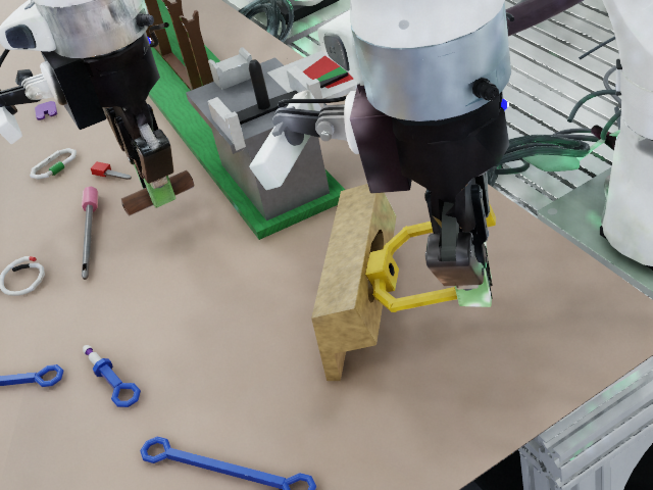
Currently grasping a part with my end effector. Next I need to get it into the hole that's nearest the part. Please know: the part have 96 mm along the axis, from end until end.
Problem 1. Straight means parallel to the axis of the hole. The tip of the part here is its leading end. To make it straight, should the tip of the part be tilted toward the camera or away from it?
The tip should be tilted 1.8° toward the camera.
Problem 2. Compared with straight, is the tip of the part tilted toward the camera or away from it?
The tip is tilted 1.8° away from the camera.
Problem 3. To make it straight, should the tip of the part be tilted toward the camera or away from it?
The tip should be tilted 1.8° toward the camera.
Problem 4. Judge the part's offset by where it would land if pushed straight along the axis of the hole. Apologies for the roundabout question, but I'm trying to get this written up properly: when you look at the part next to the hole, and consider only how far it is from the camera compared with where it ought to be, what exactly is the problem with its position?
It's too close to the camera
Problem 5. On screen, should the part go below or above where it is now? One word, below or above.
above
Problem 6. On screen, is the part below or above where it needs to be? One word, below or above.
below
